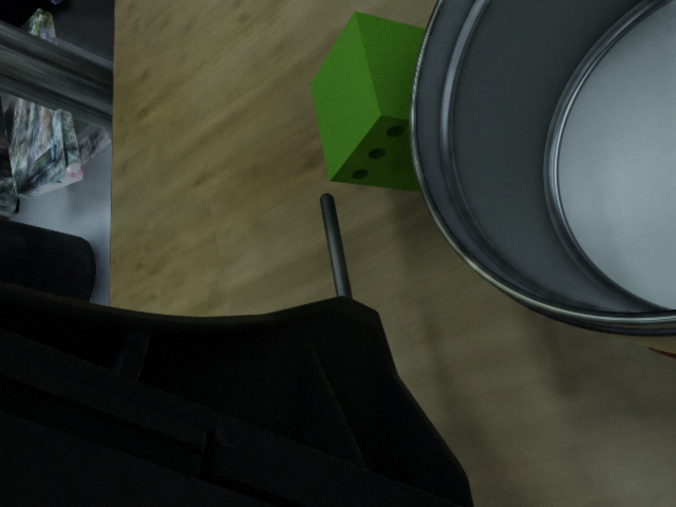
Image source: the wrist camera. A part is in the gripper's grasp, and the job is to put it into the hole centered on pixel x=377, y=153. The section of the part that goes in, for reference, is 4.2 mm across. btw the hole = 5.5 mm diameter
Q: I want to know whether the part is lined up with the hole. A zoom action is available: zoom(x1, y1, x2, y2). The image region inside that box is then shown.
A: zoom(210, 90, 420, 300)
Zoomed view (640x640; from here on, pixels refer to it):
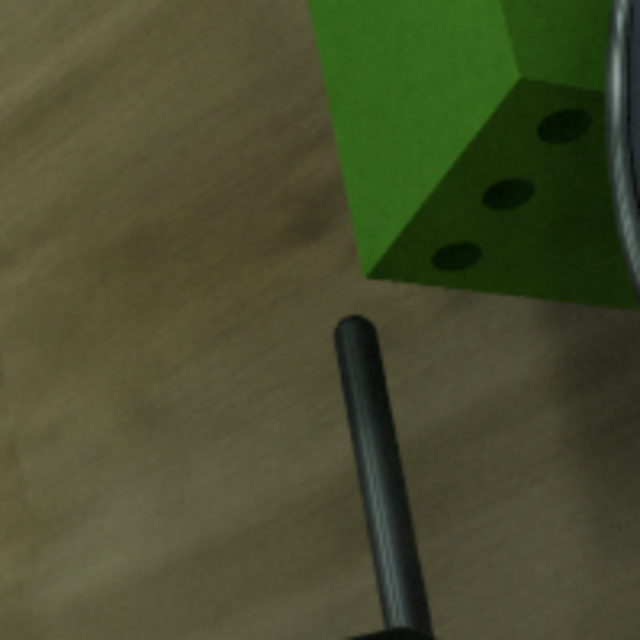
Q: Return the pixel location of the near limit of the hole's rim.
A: [506, 179]
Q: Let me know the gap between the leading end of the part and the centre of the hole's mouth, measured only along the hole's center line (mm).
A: 15.5 mm
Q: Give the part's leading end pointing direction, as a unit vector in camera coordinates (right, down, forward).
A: [-0.16, -0.89, 0.43]
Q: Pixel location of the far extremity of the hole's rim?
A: [510, 209]
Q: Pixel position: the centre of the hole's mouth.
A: [508, 194]
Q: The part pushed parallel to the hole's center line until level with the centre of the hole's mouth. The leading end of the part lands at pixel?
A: [327, 193]
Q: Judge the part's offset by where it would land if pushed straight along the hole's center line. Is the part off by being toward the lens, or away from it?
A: Toward the lens, 7.4 mm.
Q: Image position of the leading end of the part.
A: [352, 323]
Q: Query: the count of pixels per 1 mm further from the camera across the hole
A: 5.4
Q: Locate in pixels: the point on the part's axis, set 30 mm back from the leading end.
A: [404, 605]
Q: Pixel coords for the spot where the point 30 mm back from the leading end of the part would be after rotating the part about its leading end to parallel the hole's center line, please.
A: [407, 603]
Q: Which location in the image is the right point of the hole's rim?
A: [535, 188]
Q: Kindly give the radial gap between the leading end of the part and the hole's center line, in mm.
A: 19.4 mm
